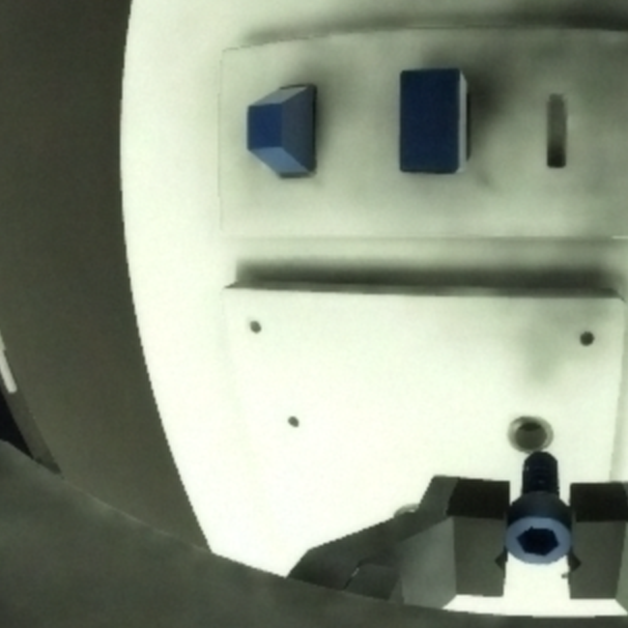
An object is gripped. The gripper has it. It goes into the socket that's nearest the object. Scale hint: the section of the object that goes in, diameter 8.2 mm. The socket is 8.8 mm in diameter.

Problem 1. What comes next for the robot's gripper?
Tilt the object's back end 4 deg right and 6 deg farther from the camera, pivoting on its leading end. Shift the object 1.9 mm left and 4.2 mm farther from the camera. Then slide it straight in.
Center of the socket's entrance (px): [530, 436]
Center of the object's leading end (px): [540, 464]
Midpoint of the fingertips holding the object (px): [539, 507]
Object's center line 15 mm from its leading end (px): [538, 501]
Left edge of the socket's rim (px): [514, 437]
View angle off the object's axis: 31 deg
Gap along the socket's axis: 19.1 mm
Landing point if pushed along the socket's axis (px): [536, 423]
